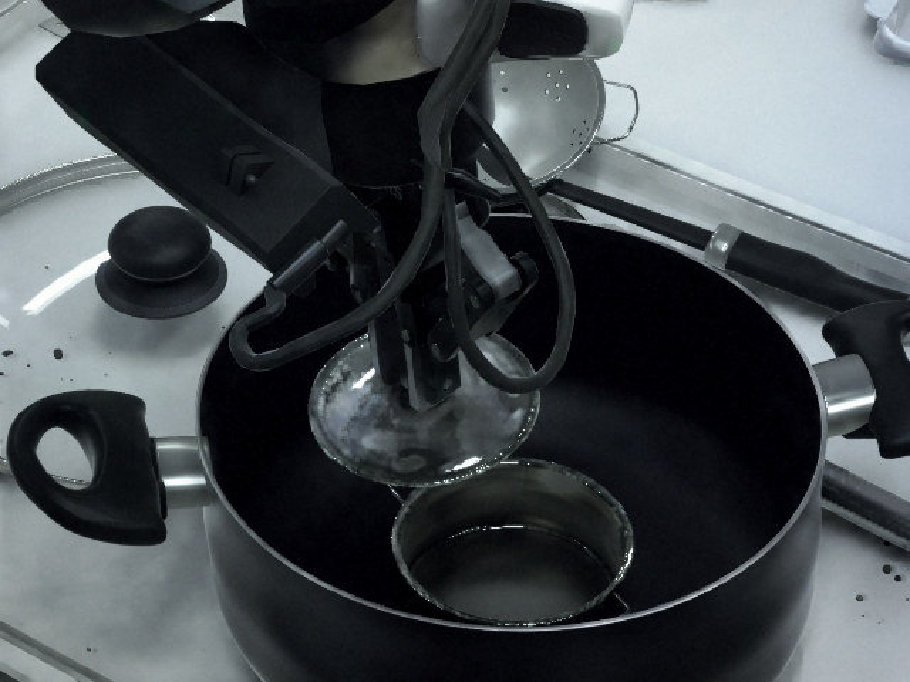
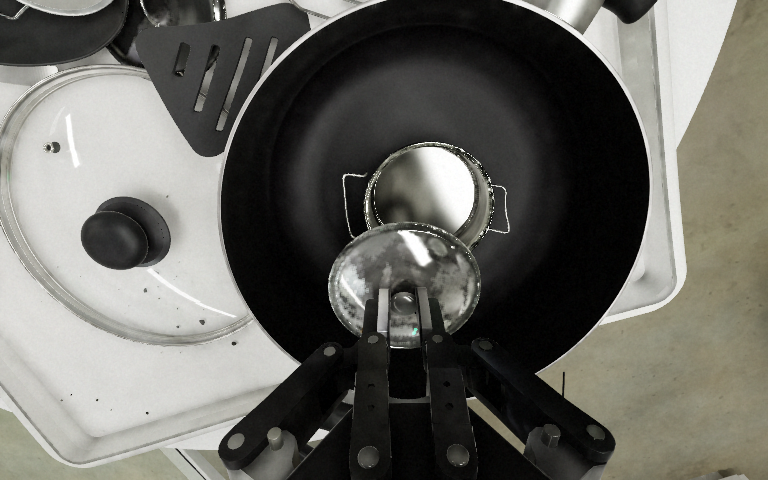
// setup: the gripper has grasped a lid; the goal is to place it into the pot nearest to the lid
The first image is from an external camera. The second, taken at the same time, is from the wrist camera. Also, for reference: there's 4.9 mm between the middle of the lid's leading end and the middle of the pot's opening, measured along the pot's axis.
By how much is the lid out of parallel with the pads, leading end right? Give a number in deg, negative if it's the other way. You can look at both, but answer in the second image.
-1
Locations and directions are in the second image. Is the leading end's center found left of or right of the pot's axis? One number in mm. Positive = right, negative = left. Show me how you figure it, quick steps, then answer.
Leading end at (404, 290), pot at (432, 239)
Gap along the axis ≈ 4.9 mm
Pushed straight in, it lands at (403, 286)
Its miss has a component of 36.1 px left
Scale that way ≈ 1.71 px/mm
Offset = 36.1 / 1.71 = 21.1 mm
Final answer: -21.1
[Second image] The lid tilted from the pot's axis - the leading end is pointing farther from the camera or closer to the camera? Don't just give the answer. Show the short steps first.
If it were straight, the lid would be seen about 29° from end-on
It's seen about 35° from end-on
Its back end leans 35 - 29 = 6° farther from the camera, so its leading end points closer to the camera
Final answer: Closer
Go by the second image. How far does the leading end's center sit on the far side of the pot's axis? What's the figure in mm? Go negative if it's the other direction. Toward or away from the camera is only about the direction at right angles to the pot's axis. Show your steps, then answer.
The second image: leading end at (404, 290), pot at (432, 239)
The first image: leading end at (424, 403), pot at (510, 405)
Let g be the gap along the axis, d the offset away from the second image's camera, and s the offset to the right in the second image
s ≈ -21.2 mm
In the second image it looks 23.3 mm out along the axis: 0.37 g + 0.92 d + 0.13 s = 23.3
In the first image it looks -0.4 mm out along the axis: 0.76 g - 0.5 d - 0.42 s = -0.4
Solving: g = 5.1 mm, d = 26.3 mm
Final answer: 26.3
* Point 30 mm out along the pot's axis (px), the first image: (512, 345)
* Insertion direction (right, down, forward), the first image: [-0.01, 0.77, 0.64]
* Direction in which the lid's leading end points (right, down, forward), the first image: [0.06, 0.72, 0.69]
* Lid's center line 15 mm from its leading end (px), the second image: (405, 305)
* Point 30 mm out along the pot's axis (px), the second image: (439, 260)
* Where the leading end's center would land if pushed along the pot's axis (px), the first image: (424, 413)
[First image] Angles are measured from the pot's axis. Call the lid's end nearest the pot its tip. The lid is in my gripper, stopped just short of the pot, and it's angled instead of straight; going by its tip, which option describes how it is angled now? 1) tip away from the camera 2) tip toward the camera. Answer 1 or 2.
1
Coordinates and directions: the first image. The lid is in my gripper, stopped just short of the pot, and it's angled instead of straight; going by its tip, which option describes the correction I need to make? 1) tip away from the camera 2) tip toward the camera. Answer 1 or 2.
2
